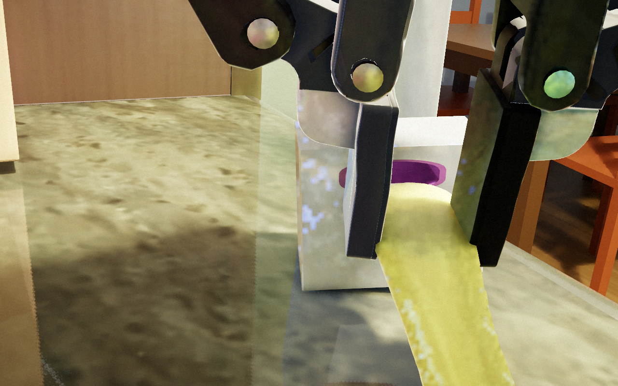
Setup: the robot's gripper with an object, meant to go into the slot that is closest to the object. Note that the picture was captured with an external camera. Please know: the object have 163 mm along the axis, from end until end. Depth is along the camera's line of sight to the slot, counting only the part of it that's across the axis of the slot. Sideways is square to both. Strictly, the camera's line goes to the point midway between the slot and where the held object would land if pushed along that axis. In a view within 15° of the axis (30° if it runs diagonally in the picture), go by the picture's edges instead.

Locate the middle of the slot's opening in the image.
(392, 176)
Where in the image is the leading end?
(403, 186)
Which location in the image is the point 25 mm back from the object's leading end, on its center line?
(419, 222)
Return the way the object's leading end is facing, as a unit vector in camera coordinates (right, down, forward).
[-0.01, -0.34, 0.94]
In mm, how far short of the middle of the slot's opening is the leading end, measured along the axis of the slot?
17.2 mm
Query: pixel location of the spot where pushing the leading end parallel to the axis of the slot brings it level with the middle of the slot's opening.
(392, 165)
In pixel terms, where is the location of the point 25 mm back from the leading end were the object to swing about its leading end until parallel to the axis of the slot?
(425, 224)
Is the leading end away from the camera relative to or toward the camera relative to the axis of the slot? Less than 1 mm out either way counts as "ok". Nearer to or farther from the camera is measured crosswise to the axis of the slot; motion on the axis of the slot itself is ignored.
Toward
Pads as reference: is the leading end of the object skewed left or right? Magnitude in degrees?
Left, 0.7°
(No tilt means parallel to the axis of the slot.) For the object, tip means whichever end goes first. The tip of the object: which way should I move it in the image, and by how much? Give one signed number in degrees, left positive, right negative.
1.9°
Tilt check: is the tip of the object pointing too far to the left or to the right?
right
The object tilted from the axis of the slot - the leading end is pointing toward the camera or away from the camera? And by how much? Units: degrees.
Away, 2.6°
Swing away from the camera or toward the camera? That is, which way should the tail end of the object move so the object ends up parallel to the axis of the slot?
Away
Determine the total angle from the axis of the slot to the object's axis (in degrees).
3.2°
